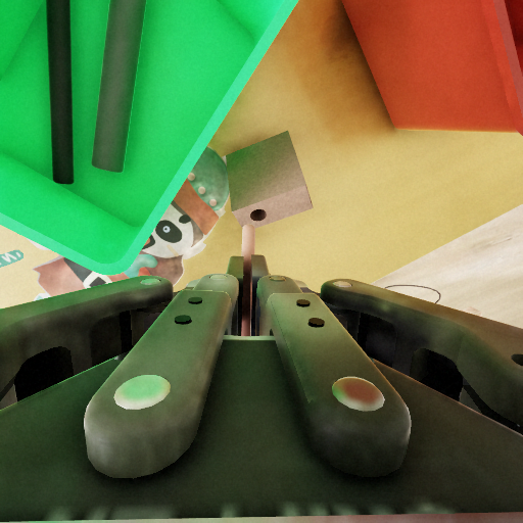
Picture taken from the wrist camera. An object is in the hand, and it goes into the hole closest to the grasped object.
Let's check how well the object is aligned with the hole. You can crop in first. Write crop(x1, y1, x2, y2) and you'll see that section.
crop(190, 200, 300, 310)
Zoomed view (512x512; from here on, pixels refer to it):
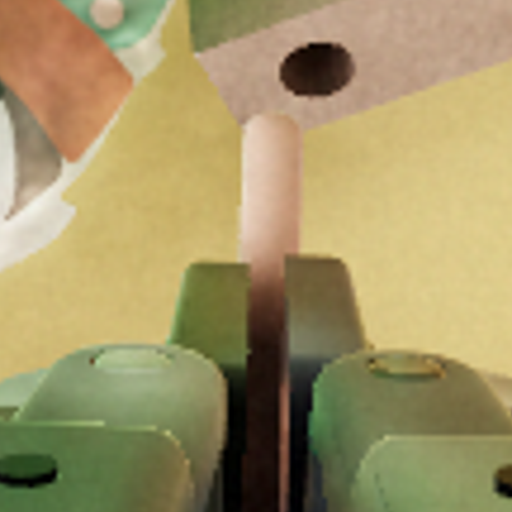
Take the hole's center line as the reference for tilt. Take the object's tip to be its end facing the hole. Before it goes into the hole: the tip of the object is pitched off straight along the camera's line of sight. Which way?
Toward the lens
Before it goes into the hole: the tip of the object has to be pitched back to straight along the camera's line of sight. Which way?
Away from the lens
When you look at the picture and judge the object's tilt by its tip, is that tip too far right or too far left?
The tip is too far right.
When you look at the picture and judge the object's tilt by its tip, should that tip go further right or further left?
The tip should go further left.
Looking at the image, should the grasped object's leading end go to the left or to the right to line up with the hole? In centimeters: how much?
right, 0.51 cm
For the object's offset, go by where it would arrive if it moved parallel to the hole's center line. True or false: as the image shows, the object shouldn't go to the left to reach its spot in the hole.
True
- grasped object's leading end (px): (274, 119)
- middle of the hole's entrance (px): (317, 70)
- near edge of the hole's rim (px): (313, 42)
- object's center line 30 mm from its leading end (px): (264, 406)
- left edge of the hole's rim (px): (279, 77)
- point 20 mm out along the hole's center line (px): (344, 221)
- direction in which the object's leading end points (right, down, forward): [0.01, -0.91, 0.41]
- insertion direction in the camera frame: [-0.13, -0.80, 0.59]
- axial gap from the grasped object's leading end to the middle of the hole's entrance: 0.60 cm
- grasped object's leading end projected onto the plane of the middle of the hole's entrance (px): (268, 76)
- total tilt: 15.0°
